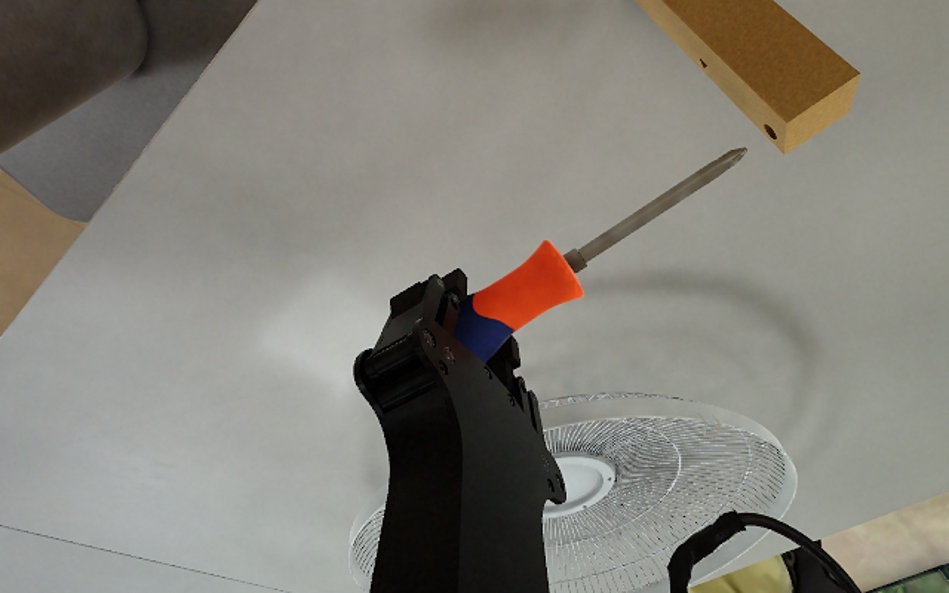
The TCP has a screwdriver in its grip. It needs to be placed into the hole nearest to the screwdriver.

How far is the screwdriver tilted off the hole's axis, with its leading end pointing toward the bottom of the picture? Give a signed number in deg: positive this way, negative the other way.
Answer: 1.0

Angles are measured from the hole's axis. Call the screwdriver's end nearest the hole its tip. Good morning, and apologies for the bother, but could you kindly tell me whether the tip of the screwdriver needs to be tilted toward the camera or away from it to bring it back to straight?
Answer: Toward

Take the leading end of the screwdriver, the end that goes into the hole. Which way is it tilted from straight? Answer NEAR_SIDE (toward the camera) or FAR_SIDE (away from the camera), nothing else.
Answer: FAR_SIDE

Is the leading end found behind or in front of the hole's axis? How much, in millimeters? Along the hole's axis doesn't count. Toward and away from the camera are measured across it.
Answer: 0.6 mm in front

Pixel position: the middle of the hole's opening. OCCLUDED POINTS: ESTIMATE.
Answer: (770, 131)

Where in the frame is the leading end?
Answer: (746, 148)

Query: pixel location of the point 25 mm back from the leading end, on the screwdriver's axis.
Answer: (688, 186)

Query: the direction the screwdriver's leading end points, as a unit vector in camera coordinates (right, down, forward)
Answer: [0.81, -0.55, -0.19]

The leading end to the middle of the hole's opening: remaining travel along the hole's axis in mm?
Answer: 10.0 mm

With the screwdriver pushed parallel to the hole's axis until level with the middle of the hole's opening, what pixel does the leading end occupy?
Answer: (771, 131)
